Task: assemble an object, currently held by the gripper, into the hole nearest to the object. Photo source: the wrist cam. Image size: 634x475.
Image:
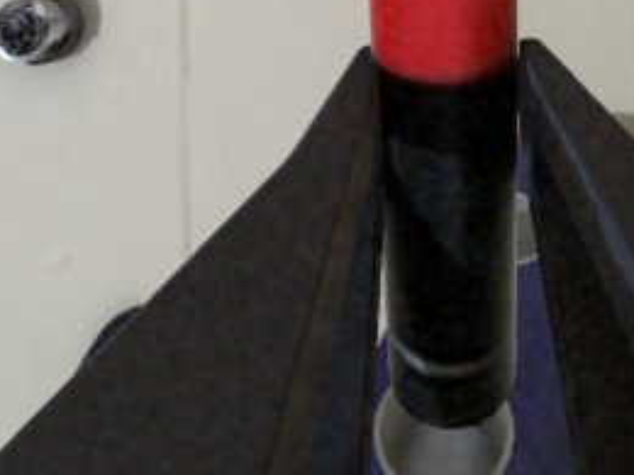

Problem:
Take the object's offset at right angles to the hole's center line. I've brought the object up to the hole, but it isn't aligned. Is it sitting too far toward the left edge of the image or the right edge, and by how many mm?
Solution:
The right edge, 1.6 mm
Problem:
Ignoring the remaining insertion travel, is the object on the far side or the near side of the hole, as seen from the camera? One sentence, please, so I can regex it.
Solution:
It is on the near side.
